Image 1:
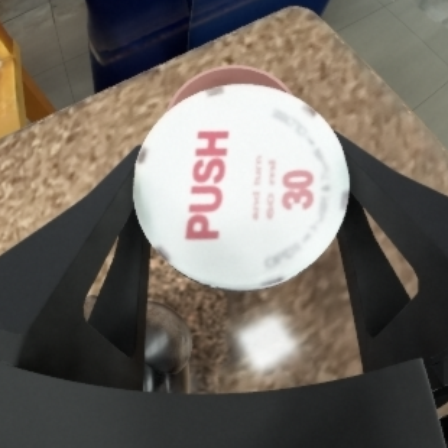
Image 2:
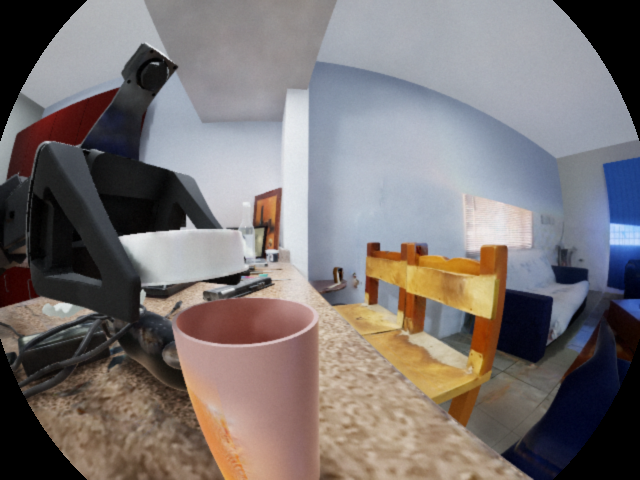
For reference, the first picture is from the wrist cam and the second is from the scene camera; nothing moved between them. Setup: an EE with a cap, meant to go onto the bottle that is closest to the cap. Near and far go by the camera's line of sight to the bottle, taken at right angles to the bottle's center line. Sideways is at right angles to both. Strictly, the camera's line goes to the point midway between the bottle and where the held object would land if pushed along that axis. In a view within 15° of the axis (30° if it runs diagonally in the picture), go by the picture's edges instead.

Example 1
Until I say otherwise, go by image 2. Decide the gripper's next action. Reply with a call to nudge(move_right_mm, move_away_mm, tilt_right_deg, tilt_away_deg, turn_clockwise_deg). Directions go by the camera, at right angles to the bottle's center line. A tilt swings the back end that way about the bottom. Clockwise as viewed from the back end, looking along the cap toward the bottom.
nudge(23.9, -19.4, 4, -2, 0)

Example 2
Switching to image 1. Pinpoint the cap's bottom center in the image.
x=241, y=190

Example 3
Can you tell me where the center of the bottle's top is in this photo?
x=232, y=119

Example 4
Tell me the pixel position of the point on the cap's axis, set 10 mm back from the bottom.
x=240, y=182

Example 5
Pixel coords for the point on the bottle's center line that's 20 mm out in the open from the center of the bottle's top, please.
x=228, y=89

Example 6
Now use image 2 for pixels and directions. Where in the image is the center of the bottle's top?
x=244, y=314

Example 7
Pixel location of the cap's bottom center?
x=177, y=274

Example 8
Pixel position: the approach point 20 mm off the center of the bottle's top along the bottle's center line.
x=241, y=255

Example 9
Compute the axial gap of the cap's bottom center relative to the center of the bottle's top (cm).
1.2

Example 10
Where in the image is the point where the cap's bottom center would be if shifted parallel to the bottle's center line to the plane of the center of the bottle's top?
x=179, y=304

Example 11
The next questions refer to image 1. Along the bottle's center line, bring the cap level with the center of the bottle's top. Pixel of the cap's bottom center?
x=242, y=202
